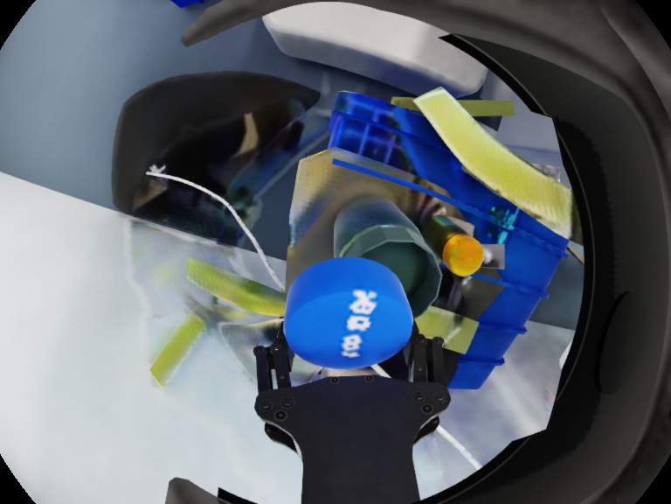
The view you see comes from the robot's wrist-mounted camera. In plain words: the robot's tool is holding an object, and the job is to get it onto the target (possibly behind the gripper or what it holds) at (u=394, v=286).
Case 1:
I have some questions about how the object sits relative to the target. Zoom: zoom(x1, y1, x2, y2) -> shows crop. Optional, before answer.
zoom(170, 120, 480, 430)
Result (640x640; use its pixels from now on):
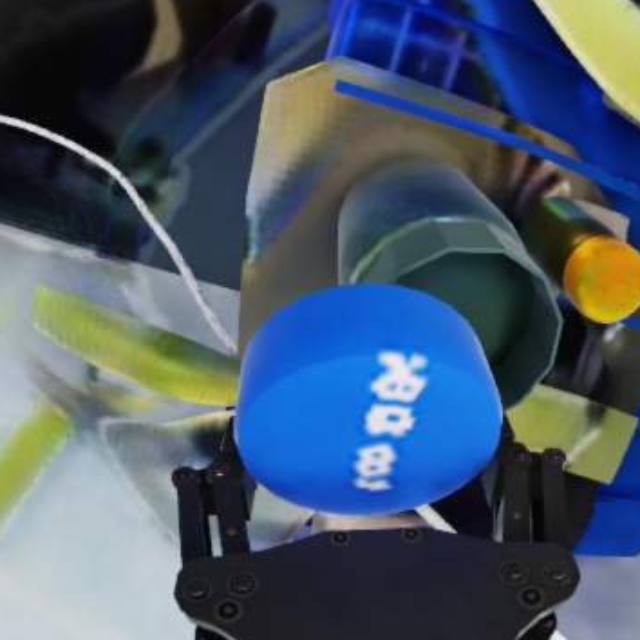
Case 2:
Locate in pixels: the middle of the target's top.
(464, 344)
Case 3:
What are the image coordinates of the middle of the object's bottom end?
(363, 380)
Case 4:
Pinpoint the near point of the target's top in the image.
(445, 248)
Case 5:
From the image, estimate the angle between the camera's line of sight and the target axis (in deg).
33 degrees
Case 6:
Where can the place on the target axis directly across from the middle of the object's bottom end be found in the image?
(470, 359)
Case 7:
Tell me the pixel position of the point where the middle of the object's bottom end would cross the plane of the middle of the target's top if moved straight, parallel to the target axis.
(362, 364)
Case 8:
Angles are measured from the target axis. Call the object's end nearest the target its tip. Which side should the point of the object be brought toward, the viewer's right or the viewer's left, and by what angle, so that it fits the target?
The viewer's left, 2°
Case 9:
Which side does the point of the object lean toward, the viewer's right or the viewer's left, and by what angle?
The viewer's right, 2°
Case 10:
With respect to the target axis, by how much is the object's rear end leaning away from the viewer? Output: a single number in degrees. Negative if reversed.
11
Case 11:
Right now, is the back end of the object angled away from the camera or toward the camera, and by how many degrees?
Away from the camera, 11 degrees
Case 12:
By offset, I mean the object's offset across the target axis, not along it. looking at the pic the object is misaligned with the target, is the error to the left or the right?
to the left
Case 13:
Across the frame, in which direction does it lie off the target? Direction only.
left
